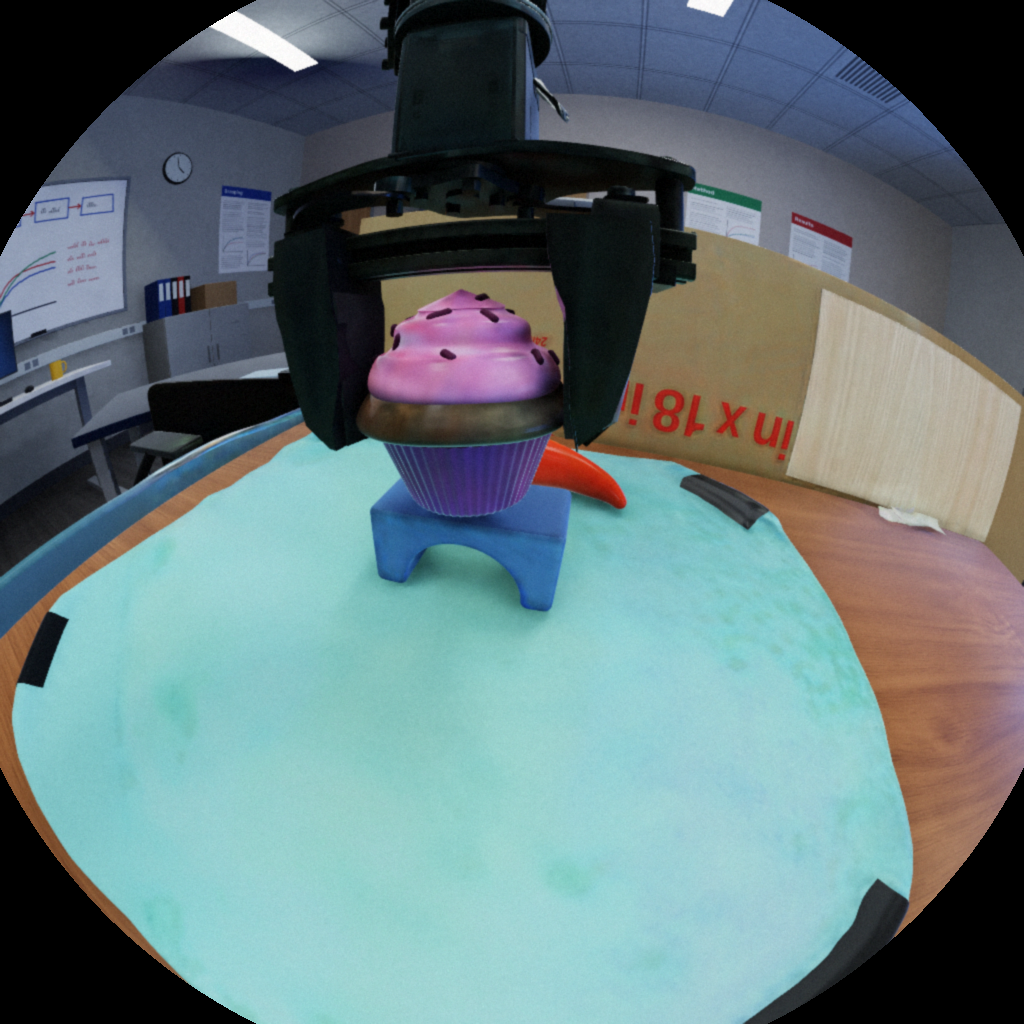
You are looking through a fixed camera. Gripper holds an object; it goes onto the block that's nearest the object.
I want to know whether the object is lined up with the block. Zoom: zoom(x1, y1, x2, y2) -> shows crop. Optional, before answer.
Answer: zoom(290, 210, 820, 740)
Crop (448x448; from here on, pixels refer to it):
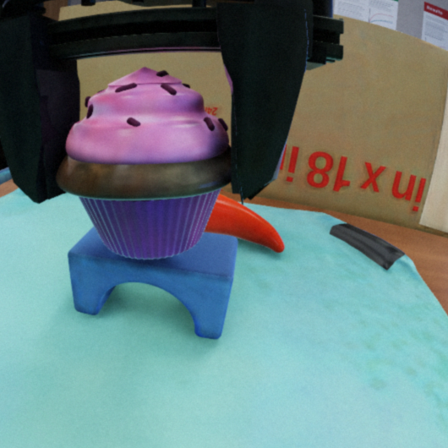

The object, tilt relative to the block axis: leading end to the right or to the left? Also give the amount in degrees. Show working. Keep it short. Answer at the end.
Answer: Leading end at (152, 236)
50 mm back along its center line: (145, 69)
If it were straight, that would be at (159, 69)
The difference has a component of 14.1 px to the left
At about 3.79 px/mm, that's 14.1 / 3.79 = 3.7 mm
Its upper end leans asin(3.7 / 50) = 4° that way, so its leading end points to the right
Answer: right, 4 degrees

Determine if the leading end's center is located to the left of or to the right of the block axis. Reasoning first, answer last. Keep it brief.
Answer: Leading end at (152, 236), block at (157, 241)
Gap along the axis ≈ 9.7 mm
Pushed straight on, it lands at (151, 262)
Its miss has a component of 5.1 px to the left
Scale that way ≈ 2.9 px/mm
Offset = 5.1 / 2.9 = 1.8 mm
Answer: left

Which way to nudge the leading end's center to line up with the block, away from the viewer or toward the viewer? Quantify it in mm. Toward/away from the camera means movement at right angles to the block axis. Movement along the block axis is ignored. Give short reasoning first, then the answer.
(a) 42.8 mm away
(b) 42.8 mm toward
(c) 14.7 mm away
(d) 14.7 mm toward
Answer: Leading end at (152, 236), block at (157, 241)
Gap along the axis ≈ 9.7 mm
Pushed straight on, it lands at (151, 262)
Its miss has a component of 21.3 px toward the viewer
Scale that way ≈ 1.45 px/mm
Offset = 21.3 / 1.45 = 14.7 mm
Answer: c
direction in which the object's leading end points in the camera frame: [0.00, 0.86, 0.51]
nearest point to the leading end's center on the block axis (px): (158, 217)
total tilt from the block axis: 4 degrees
